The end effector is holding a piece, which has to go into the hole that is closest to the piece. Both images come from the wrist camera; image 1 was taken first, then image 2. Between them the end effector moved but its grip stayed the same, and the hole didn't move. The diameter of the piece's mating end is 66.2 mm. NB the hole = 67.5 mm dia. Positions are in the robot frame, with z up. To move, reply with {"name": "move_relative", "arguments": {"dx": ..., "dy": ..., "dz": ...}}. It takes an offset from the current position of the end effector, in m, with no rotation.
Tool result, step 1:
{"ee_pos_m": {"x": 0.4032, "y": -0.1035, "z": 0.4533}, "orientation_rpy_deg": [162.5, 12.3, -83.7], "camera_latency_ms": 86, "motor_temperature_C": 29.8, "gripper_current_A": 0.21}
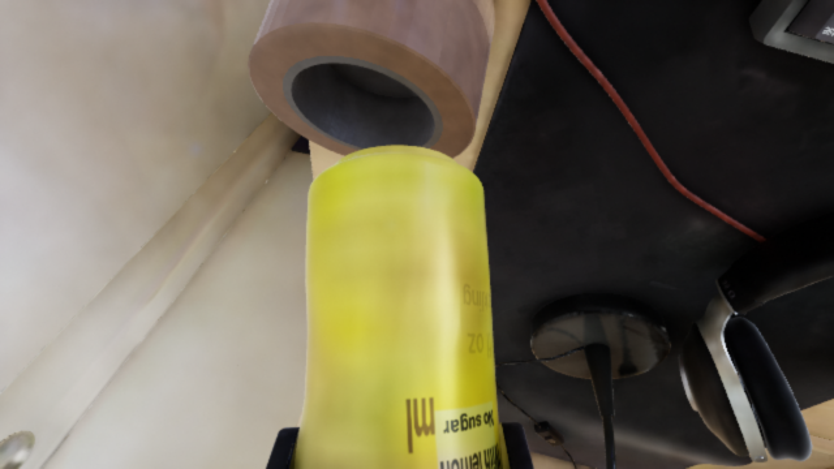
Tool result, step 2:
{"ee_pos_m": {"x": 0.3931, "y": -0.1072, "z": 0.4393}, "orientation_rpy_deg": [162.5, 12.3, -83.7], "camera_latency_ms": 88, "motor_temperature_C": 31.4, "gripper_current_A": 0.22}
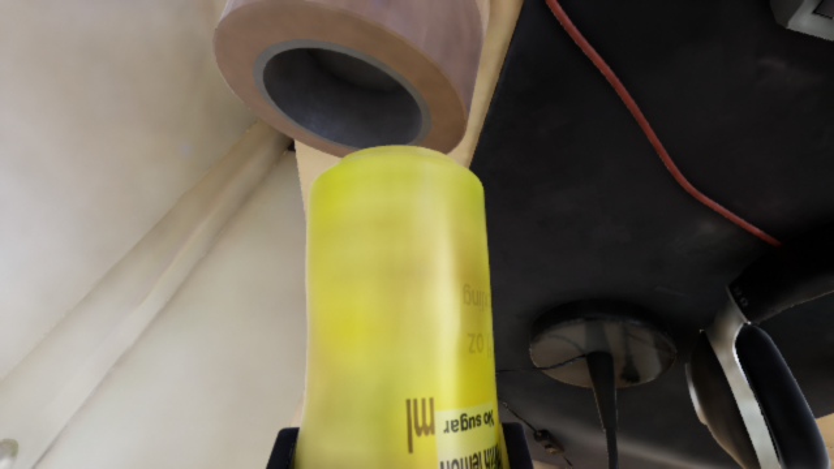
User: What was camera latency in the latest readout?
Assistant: 88 ms

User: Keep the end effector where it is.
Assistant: {"name": "move_relative", "arguments": {"dx": 0.0000, "dy": 0.0000, "dz": 0.0000}}

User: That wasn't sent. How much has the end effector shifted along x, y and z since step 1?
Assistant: {"x": -0.0101, "y": -0.0037, "z": -0.0140}
